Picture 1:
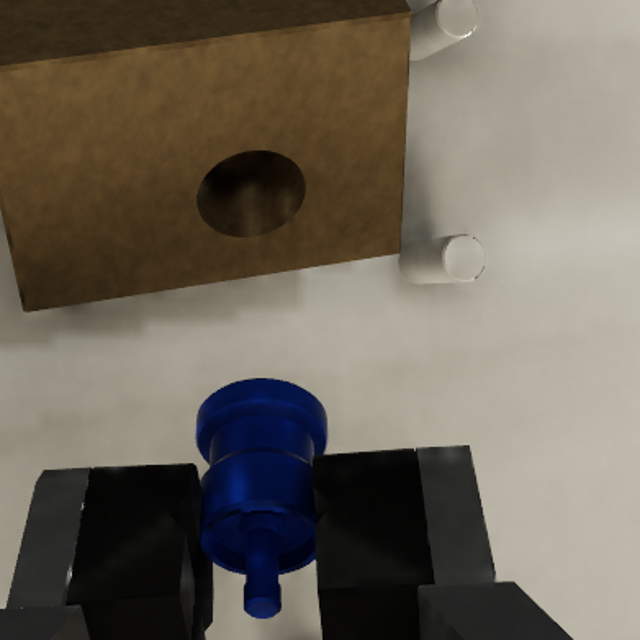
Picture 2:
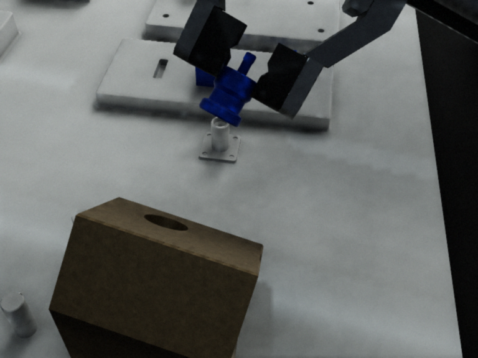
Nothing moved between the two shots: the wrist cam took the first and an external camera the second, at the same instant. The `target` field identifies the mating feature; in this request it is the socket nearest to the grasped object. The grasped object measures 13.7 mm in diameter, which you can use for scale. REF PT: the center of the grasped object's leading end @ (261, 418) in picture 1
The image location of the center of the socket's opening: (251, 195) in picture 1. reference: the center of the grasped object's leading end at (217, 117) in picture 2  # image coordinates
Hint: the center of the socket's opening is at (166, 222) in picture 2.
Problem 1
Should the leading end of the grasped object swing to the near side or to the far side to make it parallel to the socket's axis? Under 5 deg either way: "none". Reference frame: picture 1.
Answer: none

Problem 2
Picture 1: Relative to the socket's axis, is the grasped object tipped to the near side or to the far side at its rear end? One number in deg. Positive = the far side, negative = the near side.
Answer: 0

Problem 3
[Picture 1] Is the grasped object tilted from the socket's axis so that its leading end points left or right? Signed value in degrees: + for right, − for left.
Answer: 11

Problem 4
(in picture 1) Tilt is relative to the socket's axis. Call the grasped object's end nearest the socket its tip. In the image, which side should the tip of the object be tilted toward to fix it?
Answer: Left
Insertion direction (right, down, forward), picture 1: [-0.18, -0.59, 0.78]
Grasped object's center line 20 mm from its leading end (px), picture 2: (249, 59)
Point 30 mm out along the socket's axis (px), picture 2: (194, 130)
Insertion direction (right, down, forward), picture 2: [-0.30, 0.95, 0.11]
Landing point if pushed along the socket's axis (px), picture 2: (183, 227)
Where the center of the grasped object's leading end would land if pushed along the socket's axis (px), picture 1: (209, 202)

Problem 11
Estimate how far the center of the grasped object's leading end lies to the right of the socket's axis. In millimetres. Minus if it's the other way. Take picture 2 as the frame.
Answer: 5.6

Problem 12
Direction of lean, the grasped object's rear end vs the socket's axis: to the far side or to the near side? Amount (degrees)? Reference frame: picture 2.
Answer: 0 deg
